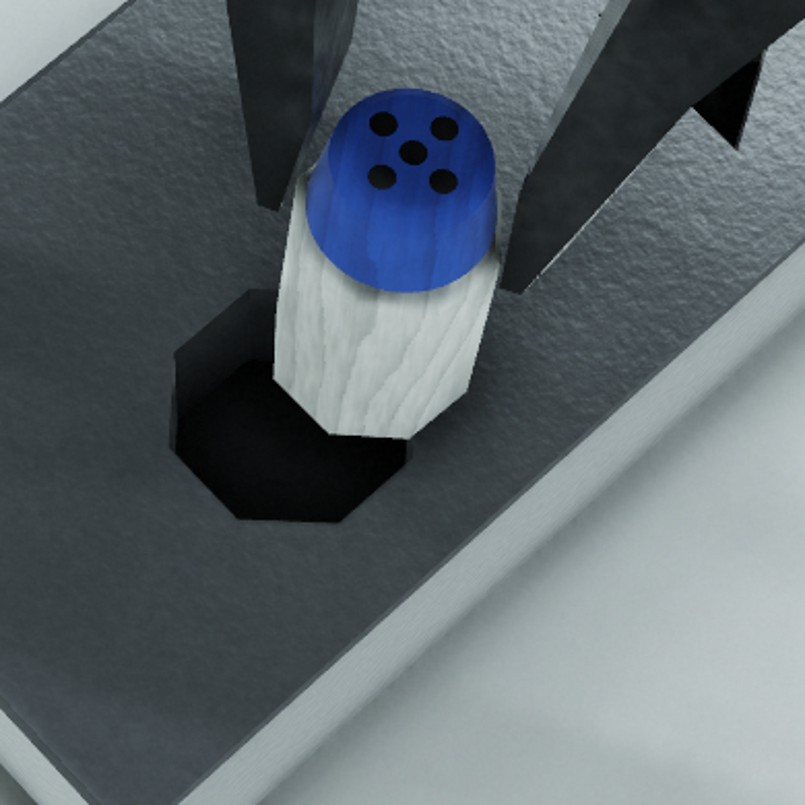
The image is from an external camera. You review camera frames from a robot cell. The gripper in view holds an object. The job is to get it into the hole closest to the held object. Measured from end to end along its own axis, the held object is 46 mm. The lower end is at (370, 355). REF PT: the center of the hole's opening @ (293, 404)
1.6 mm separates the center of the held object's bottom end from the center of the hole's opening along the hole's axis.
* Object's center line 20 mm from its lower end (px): (387, 272)
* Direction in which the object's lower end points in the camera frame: [-0.15, 0.47, 0.87]
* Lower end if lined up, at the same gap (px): (293, 400)
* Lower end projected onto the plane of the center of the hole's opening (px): (369, 360)
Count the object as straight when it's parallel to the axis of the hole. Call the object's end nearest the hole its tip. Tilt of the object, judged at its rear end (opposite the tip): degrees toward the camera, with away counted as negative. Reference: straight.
-8°
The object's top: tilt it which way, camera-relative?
Toward the camera.
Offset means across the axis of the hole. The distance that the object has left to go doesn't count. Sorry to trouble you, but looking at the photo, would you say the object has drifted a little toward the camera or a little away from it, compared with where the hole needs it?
away
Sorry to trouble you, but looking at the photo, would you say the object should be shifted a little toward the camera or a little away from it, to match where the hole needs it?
toward
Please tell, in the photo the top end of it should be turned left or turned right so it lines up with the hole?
left
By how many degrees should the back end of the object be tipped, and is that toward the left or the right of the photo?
3°, toward the left.
